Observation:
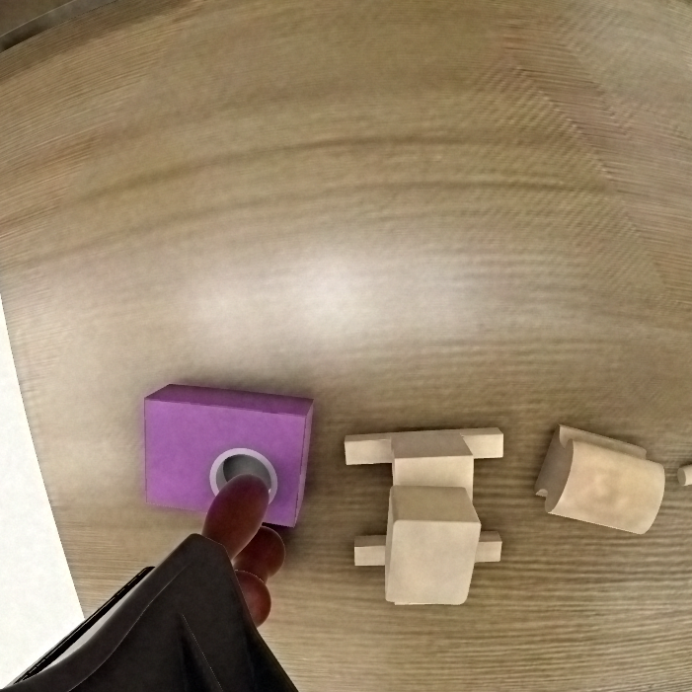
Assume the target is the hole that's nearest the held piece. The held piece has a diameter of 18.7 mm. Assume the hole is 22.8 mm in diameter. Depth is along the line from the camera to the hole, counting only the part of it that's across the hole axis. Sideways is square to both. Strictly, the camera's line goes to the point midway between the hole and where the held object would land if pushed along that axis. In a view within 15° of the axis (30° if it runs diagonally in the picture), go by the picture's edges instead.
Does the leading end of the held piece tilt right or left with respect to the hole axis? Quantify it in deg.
0.0°
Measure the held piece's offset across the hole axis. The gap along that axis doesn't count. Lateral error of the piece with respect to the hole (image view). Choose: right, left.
Right
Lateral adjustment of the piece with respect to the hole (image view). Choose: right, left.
Left
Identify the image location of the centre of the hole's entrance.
(243, 481)
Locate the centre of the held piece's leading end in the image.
(248, 492)
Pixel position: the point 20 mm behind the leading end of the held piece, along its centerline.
(235, 515)
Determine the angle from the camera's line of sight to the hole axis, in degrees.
25.8
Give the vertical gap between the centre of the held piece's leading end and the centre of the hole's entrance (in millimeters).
9
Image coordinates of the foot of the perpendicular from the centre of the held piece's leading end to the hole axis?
(238, 489)
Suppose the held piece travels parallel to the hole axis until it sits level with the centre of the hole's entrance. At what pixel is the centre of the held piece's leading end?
(253, 484)
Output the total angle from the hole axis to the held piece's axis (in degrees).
0.3
